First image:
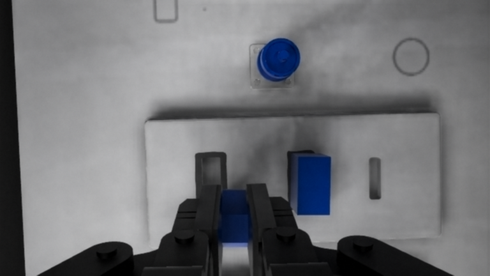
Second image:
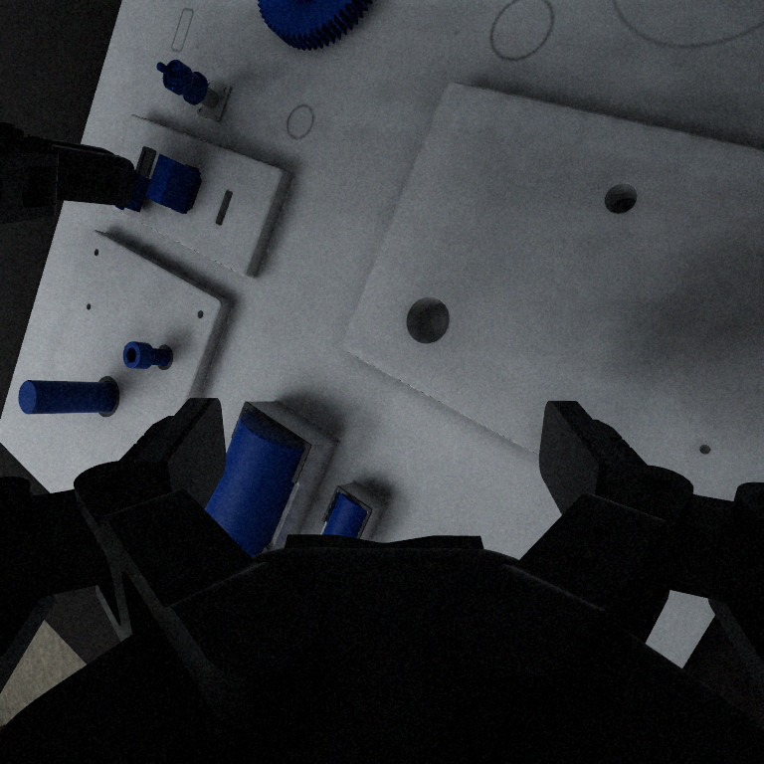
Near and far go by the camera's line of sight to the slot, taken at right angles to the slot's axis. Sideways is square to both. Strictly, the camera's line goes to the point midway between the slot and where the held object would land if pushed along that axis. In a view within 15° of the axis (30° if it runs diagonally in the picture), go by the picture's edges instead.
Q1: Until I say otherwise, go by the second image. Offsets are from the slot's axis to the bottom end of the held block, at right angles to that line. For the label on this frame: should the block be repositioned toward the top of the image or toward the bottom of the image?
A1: Top

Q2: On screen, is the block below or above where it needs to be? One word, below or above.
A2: below

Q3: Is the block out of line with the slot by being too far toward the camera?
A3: Yes

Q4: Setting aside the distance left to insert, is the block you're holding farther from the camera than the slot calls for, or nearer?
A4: Nearer
